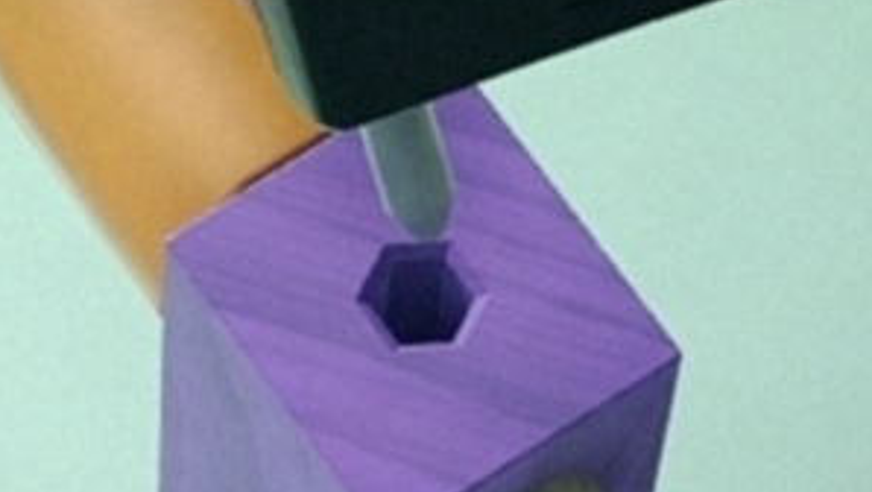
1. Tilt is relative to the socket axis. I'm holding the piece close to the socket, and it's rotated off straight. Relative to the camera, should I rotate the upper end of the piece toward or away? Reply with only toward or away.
toward
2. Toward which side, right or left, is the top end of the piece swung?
left
